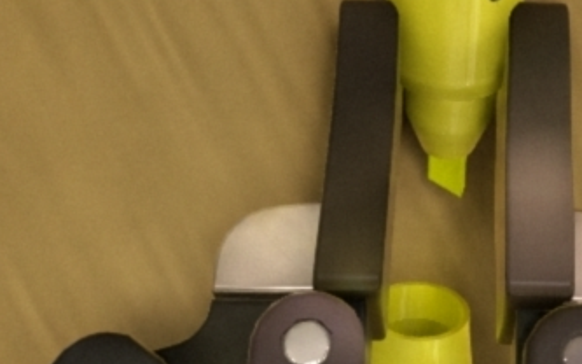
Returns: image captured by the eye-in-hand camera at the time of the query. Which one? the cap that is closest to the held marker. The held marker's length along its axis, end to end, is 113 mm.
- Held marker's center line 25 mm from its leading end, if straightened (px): (462, 20)
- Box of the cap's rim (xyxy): [373, 285, 463, 337]
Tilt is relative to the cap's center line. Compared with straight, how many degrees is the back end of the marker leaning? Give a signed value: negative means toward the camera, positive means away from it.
-10°
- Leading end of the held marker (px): (452, 190)
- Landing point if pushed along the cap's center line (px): (446, 299)
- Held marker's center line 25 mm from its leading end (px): (460, 34)
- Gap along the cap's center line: 18.3 mm
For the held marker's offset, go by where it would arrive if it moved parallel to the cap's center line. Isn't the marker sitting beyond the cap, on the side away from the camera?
Yes
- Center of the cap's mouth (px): (418, 310)
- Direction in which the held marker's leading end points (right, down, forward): [-0.01, 0.81, 0.58]
